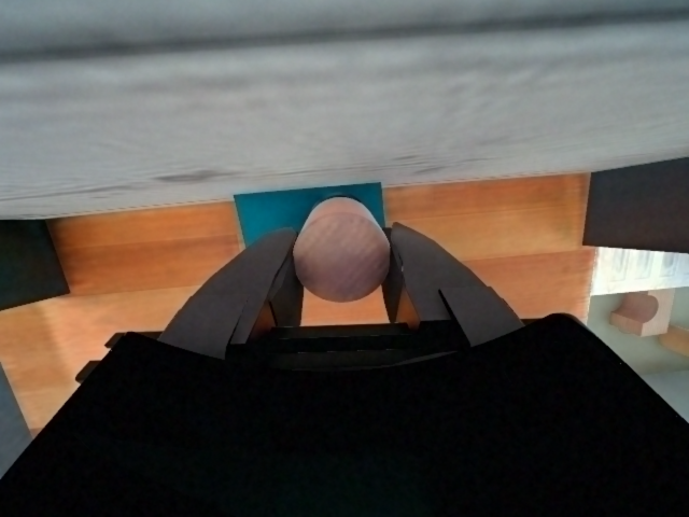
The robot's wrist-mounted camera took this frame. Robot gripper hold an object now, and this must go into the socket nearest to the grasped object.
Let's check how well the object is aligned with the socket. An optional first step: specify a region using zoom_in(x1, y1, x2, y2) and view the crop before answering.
zoom_in(270, 170, 390, 290)
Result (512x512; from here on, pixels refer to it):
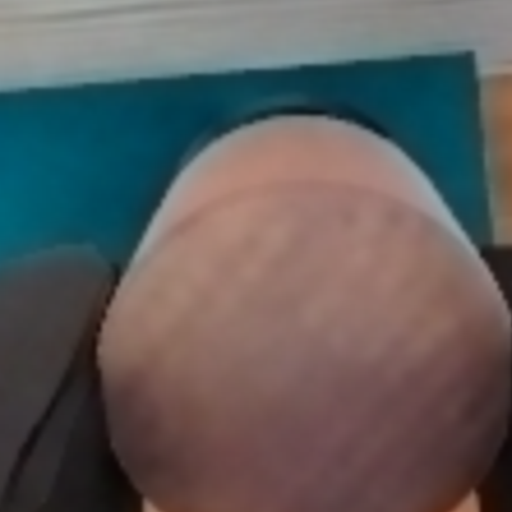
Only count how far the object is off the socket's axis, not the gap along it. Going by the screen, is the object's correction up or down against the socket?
The correction is up on the screen.
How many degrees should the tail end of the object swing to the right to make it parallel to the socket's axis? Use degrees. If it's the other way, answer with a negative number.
1
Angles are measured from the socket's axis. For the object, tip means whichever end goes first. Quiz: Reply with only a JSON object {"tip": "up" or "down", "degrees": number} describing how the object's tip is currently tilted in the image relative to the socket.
{"tip": "up", "degrees": 12}
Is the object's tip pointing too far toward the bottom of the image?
No
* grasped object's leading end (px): (302, 269)
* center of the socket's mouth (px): (295, 230)
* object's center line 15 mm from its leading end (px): (305, 322)
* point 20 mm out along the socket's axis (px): (301, 239)
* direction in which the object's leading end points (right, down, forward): [-0.03, -0.39, 0.92]
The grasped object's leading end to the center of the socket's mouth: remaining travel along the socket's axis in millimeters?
Unclear from nearly end-on: about 9 to 21 mm. A look from the side would help.
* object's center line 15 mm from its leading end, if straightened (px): (308, 284)
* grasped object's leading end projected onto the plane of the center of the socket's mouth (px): (297, 255)
